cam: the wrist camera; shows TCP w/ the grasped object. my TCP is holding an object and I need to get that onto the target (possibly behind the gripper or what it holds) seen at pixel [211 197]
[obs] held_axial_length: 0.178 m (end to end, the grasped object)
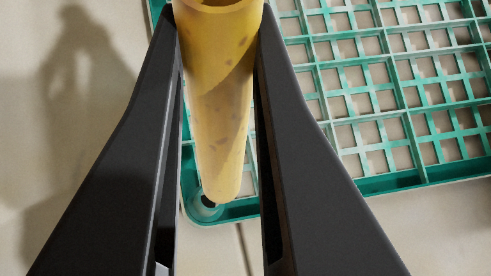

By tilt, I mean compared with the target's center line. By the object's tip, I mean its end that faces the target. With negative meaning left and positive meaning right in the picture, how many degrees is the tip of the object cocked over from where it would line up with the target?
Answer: 9°
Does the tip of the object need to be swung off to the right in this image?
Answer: No.
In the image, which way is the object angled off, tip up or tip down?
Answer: Tip down
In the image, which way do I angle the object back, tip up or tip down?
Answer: Tip up
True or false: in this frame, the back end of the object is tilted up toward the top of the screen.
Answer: True
